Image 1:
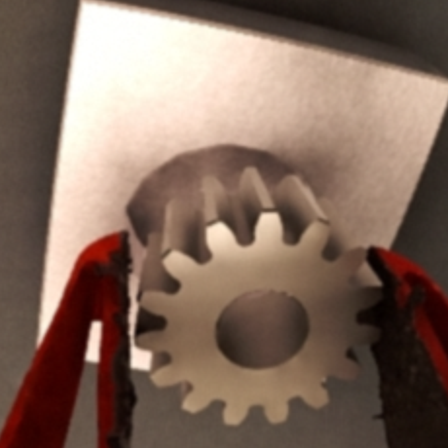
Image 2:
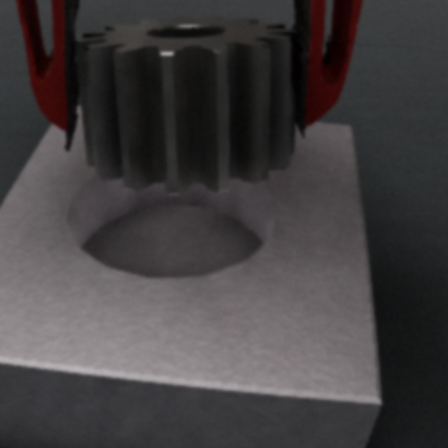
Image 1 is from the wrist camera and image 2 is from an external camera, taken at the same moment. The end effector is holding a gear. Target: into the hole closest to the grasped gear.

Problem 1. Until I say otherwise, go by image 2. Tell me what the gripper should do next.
Swing the gear's tail end 2° to the right and 11° nearer to the camera, pivoting on its leading end. Move the gear 4 mm to the left and 1 mm nearer to the camera. Then guide it straight in.
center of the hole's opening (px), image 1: (222,236)
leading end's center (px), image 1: (247,266)
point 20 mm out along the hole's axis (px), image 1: (230,291)
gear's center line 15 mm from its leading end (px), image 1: (255,300)
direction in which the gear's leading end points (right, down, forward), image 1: [0.02, -0.20, 0.98]
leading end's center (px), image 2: (190,154)
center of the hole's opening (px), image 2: (171,208)
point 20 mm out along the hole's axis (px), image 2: (170,126)
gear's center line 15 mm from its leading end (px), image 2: (188,83)
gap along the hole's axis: 13 mm
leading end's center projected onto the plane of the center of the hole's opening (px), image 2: (190,204)
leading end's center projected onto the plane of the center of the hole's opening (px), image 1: (240,232)
